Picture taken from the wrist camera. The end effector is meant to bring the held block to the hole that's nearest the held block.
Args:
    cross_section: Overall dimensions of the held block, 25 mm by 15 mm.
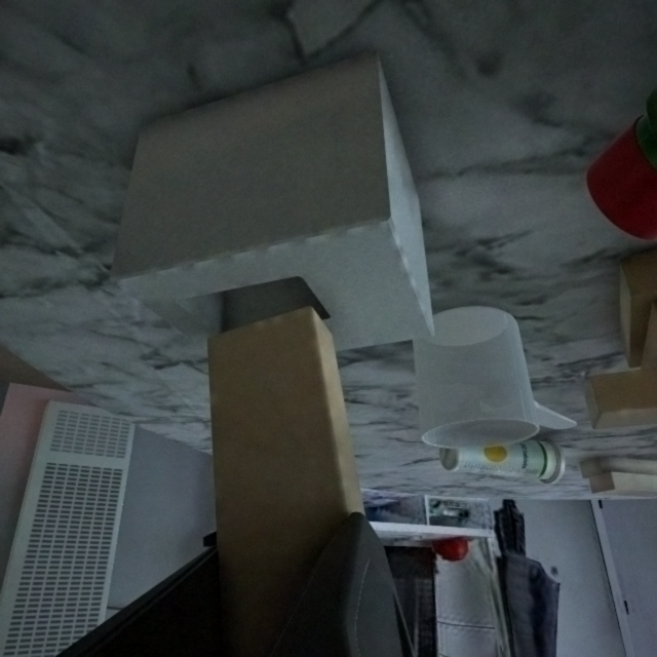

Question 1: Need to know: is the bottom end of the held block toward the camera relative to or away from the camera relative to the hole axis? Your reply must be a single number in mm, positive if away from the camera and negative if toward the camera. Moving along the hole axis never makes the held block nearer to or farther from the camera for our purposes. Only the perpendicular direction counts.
+2
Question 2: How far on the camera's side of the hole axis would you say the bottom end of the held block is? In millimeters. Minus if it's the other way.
-2
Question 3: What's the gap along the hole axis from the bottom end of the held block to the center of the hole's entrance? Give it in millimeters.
5 mm
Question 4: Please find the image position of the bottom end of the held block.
(271, 334)
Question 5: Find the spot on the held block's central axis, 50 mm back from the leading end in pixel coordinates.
(299, 574)
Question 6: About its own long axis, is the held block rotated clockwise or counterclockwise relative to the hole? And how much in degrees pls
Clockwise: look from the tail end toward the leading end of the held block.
Clockwise, 2 deg
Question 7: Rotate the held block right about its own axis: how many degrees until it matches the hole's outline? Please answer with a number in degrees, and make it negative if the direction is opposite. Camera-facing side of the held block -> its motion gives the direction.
-2
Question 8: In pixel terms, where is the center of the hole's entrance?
(255, 309)
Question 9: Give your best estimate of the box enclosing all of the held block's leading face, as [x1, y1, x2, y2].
[205, 303, 332, 361]
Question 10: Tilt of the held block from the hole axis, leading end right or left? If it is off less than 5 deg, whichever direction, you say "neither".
Left
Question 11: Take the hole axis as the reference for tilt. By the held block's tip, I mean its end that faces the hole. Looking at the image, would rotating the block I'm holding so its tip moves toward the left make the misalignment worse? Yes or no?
Yes
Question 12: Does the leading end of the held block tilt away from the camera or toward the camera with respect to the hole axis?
Away
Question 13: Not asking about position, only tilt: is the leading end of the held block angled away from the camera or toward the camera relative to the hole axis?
Away
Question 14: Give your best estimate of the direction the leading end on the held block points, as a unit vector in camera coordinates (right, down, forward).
[-0.16, -0.86, 0.49]
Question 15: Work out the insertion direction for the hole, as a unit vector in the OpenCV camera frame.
[-0.01, -0.89, 0.45]
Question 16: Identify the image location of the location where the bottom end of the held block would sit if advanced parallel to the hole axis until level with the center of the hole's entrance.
(271, 314)
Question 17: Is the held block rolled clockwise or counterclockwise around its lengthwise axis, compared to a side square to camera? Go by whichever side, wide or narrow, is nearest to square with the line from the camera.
Counterclockwise
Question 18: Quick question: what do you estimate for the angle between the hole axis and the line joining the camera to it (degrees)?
61 deg
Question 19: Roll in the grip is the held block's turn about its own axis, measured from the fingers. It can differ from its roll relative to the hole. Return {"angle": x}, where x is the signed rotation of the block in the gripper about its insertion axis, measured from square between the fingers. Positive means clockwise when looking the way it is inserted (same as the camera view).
{"angle": 2}
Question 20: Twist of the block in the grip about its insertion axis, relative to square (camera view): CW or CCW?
CW
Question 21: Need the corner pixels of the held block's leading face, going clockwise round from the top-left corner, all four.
(205, 336), (311, 303), (332, 333), (236, 361)
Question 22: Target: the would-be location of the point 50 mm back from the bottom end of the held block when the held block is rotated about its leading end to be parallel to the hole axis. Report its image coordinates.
(260, 578)
